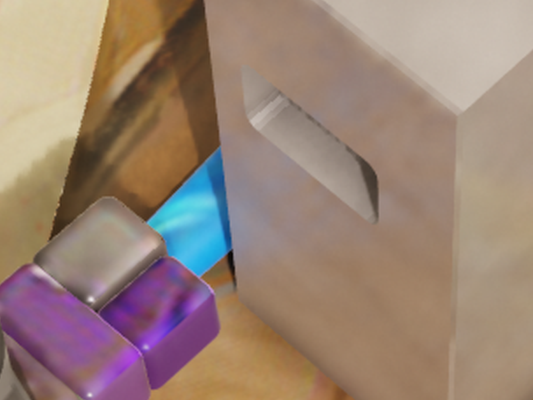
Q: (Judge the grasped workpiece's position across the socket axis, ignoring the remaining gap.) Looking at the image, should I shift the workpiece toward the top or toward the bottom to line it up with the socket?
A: Shift it toward the bottom of the image.
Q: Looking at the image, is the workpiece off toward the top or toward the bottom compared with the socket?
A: It's off toward the top of the image.
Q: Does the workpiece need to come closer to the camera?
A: No.
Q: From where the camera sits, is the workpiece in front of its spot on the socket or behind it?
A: in front
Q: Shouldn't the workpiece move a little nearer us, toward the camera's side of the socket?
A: No
